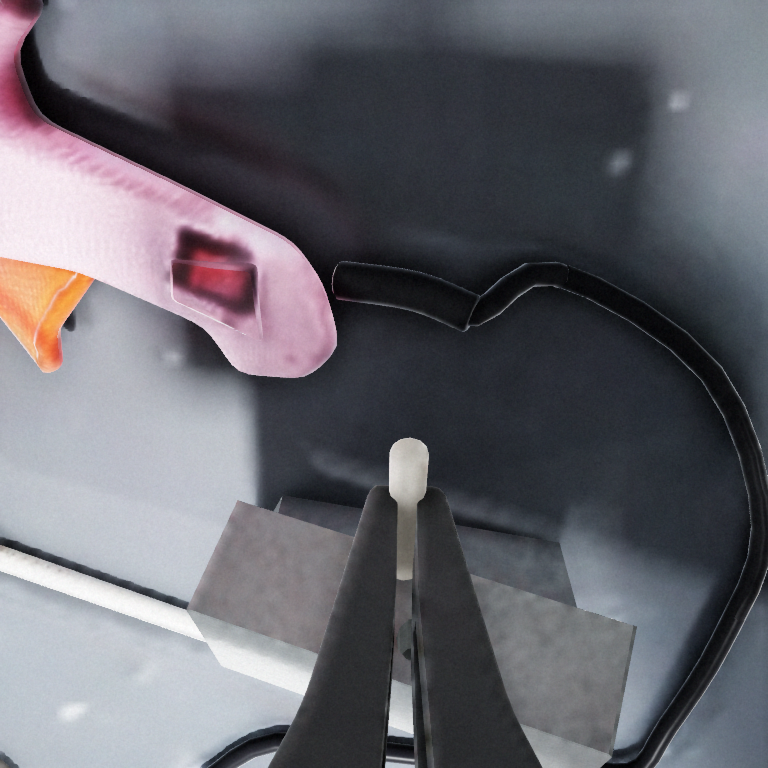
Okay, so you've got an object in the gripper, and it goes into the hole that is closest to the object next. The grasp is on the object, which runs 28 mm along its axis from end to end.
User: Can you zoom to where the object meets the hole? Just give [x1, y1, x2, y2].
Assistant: [280, 440, 560, 720]
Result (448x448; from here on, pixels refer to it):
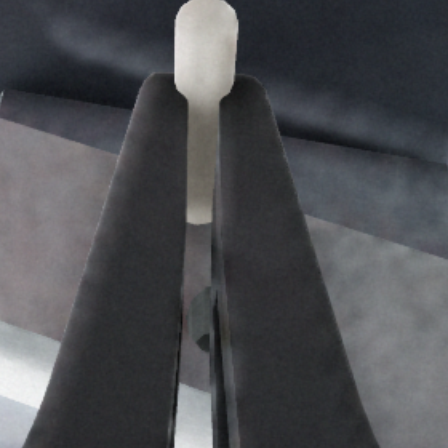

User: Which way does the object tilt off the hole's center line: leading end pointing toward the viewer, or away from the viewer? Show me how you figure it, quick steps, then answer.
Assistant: If it were straight, the object would be seen about 21° from end-on
It's seen about 28° from end-on
Its rear end leans 28 - 21 = 7° away from the viewer, so its leading end points toward the viewer
Final answer: toward

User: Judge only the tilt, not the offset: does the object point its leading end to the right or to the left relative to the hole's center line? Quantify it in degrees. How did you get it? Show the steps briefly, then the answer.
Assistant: Leading end at (197, 203)
20 mm back along its center line: (204, 78)
If it were straight, that would be at (199, 109)
The difference has a component of 3.6 px to the right
At about 13.04 px/mm, that's 3.6 / 13.04 = 0.3 mm
Its rear end leans asin(0.3 / 20) = 1° that way, so its leading end points to the left
Final answer: 1 deg left

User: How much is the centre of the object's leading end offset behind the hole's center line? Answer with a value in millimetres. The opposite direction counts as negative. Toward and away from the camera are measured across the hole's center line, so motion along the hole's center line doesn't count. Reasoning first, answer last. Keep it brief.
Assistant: Leading end at (197, 203), hole at (222, 319)
Gap along the axis ≈ 22.5 mm
Pushed straight in, it lands at (197, 283)
Its miss has a component of 34.8 px away from the viewer
Scale that way ≈ 9.85 px/mm
Offset = 34.8 / 9.85 = 3.5 mm
Final answer: 3.5

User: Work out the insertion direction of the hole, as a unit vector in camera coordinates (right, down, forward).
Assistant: [0.01, 0.53, 0.85]

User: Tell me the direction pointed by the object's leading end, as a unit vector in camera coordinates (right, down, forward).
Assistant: [-0.01, 0.64, 0.77]
